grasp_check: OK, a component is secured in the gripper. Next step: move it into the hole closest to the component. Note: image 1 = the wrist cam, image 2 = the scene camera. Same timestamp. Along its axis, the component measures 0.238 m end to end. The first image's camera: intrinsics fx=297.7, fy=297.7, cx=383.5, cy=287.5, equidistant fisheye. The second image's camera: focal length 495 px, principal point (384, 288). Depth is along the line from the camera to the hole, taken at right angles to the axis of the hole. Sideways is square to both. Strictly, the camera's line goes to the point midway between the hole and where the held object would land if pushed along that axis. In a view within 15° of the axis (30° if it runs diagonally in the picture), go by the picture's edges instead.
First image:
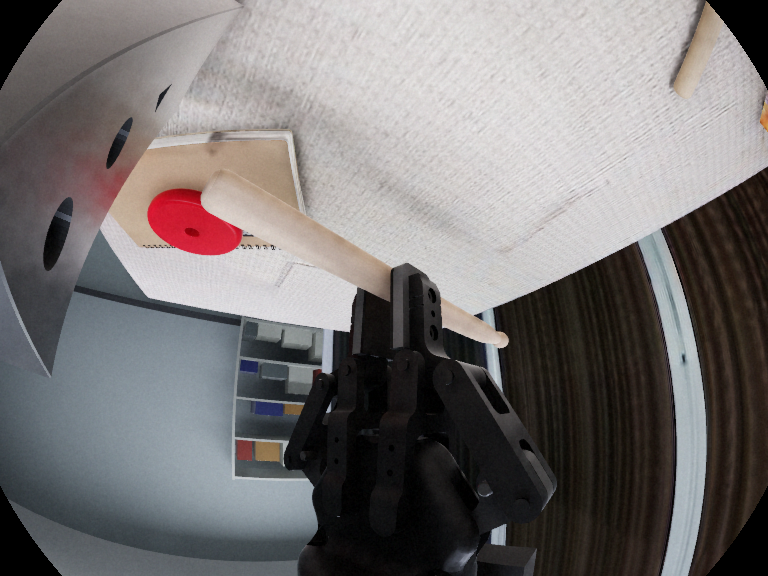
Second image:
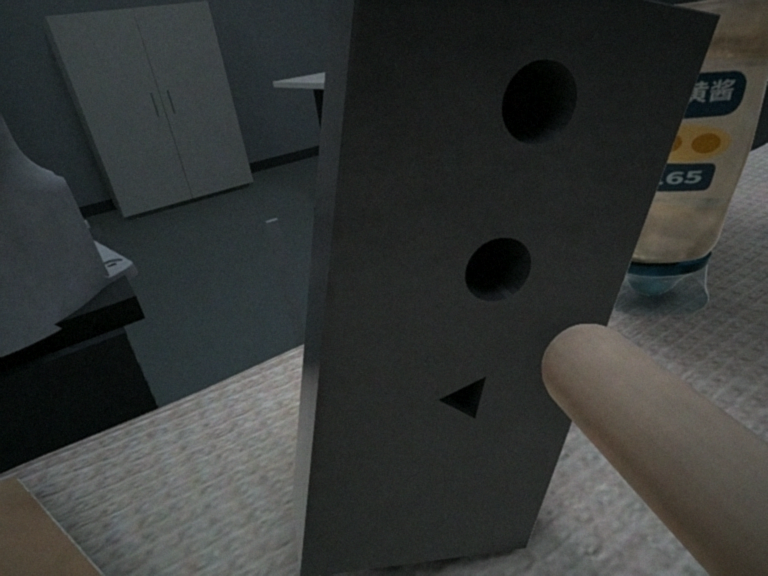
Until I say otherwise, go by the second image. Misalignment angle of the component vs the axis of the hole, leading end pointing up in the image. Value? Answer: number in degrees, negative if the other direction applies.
-2
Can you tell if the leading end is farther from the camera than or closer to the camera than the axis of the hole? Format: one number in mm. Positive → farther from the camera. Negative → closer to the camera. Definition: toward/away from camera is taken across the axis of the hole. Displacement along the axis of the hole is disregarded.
-0.3
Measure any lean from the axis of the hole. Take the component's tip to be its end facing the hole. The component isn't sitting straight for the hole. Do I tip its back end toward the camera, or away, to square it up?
Away
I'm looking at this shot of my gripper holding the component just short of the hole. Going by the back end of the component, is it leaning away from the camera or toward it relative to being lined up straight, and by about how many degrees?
Toward the camera, 2°
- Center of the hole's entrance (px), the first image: (119, 143)
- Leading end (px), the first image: (206, 184)
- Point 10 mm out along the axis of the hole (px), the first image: (145, 155)
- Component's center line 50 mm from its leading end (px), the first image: (325, 246)
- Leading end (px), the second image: (570, 352)
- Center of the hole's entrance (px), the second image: (498, 270)
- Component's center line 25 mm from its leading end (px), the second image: (682, 451)
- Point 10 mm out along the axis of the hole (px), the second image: (518, 289)
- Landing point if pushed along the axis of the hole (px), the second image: (491, 275)
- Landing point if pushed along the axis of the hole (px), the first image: (120, 144)
